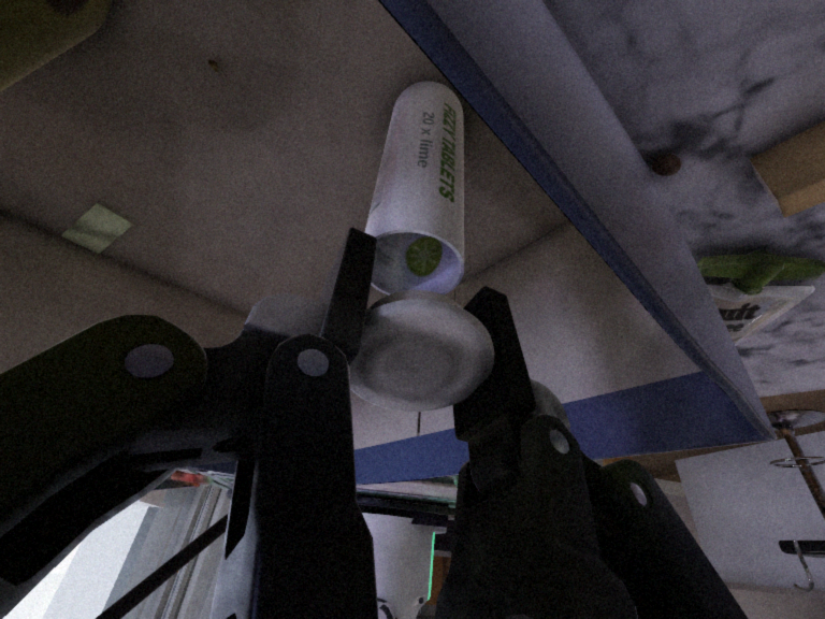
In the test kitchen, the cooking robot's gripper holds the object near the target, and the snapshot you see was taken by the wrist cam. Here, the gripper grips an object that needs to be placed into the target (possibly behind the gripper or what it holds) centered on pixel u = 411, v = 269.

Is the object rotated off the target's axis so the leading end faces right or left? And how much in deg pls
5° left
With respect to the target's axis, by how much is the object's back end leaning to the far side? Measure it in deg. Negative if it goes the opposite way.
-16
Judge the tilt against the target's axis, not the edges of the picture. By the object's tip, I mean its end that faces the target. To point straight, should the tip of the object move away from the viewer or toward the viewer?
toward
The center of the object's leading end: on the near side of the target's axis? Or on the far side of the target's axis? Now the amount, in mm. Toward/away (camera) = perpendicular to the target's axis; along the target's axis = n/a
1 mm to the near side
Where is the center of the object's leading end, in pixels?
(414, 334)
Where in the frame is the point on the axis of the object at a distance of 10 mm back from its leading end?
(416, 365)
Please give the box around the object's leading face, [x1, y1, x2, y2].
[359, 289, 470, 370]
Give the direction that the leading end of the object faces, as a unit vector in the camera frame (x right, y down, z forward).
[-0.02, -0.64, 0.77]
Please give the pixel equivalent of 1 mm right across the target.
3.5
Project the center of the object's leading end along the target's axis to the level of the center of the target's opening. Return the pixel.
(420, 268)
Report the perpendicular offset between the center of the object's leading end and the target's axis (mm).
3
